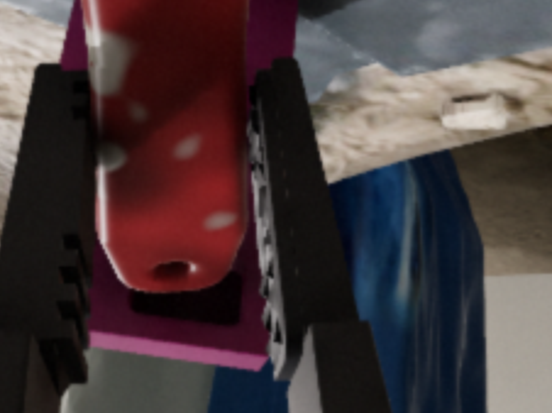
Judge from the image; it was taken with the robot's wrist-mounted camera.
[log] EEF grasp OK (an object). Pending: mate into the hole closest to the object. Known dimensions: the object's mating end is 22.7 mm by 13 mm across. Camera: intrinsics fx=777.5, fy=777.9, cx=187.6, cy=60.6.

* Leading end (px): [173, 263]
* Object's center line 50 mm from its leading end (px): [169, 134]
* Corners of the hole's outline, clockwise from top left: [136, 244], [248, 259], [241, 328], [125, 311]
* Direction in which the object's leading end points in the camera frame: [0.00, 0.60, 0.80]

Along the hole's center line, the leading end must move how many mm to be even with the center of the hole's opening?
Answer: Can't tell exactly when looking along the axis: roughly 0 to 17 mm. A look from the side would settle it.
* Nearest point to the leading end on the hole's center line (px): [187, 280]
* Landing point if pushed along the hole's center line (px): [173, 269]

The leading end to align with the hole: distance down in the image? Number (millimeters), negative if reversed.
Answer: 3

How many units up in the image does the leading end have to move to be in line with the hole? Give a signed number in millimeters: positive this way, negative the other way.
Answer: -3

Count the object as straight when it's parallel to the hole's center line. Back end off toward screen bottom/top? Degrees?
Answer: Toward screen top, 9.2°

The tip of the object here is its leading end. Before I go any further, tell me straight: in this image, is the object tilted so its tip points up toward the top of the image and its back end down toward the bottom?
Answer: No

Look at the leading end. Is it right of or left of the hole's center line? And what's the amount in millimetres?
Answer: Left, 3 mm

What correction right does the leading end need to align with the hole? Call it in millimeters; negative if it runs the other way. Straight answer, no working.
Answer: 3

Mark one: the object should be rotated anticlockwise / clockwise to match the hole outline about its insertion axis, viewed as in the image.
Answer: clockwise

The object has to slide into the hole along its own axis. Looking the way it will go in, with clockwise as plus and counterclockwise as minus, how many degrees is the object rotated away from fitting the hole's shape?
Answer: -11.0°
